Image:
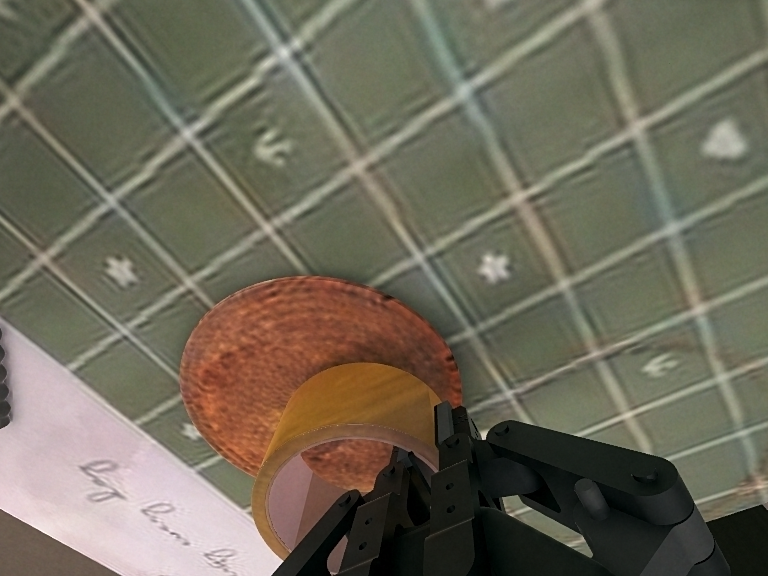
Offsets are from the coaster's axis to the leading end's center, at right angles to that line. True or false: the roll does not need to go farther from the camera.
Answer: True

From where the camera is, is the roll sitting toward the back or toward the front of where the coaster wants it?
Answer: back

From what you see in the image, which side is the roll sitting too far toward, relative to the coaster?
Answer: The right

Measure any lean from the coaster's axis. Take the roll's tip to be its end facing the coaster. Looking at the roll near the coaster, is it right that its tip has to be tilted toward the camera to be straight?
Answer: Yes

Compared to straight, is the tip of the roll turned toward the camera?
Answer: No
